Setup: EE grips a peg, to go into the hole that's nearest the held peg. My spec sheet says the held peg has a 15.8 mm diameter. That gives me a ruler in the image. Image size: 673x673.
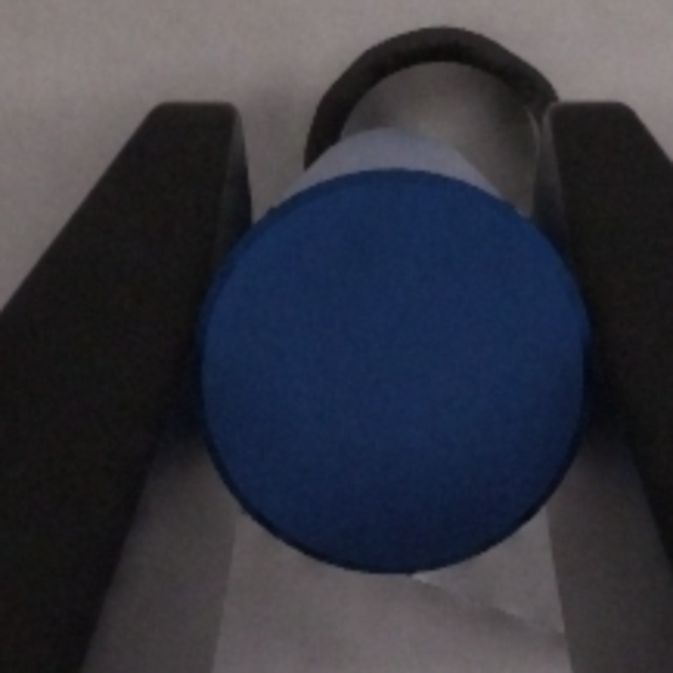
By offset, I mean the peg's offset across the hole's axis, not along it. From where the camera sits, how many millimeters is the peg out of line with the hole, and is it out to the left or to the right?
4 mm, to the left
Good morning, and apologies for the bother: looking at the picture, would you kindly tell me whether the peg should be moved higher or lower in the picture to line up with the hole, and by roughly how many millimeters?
Higher, by 4 mm
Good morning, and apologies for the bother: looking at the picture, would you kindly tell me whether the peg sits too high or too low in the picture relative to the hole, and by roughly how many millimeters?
Too low, by 4 mm
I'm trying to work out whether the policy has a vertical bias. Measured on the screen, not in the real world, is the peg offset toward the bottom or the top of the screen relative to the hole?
Bottom
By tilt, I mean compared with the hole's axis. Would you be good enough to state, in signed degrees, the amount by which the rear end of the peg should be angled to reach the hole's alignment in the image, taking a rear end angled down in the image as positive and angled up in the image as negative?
+7°
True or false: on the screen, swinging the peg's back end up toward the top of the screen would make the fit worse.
True
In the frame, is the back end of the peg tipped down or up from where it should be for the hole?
up
